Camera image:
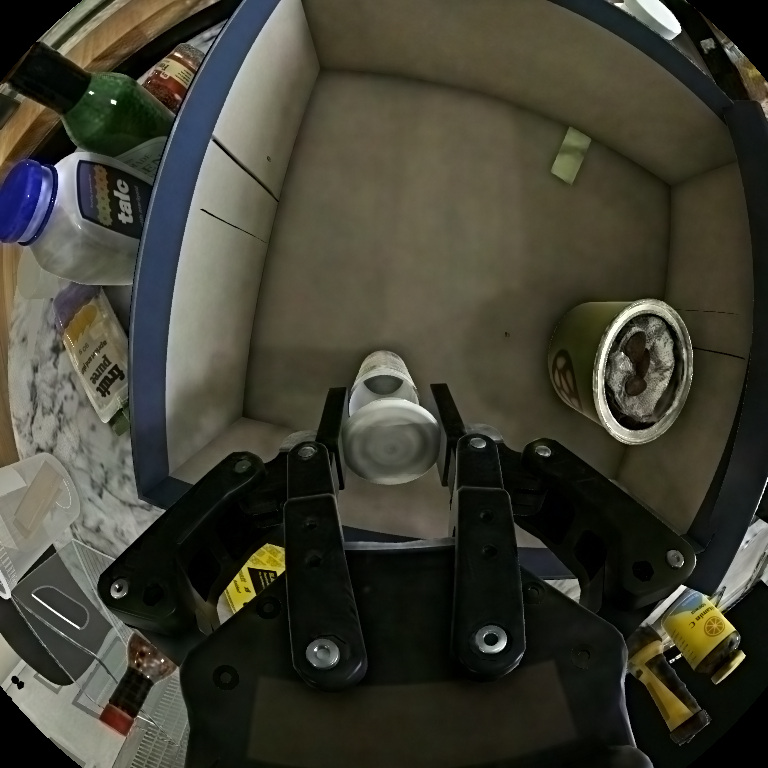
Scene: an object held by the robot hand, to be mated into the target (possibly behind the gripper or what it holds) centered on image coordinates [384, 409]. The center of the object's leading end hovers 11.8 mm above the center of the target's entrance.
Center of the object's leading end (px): (390,430)
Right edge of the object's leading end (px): (427,428)
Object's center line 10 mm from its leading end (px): (391,447)
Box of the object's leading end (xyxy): [352, 397, 427, 459]
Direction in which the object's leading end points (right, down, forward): [-0.03, -0.46, 0.89]
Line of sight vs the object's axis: 35.1 deg
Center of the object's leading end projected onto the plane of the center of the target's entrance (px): (389,420)

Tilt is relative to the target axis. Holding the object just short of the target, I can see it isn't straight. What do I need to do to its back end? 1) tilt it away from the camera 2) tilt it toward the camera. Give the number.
2

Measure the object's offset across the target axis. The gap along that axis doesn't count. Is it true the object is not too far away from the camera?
No

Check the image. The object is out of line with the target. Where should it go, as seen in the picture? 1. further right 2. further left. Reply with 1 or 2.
2

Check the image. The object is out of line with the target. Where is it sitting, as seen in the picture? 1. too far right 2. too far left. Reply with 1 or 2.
1
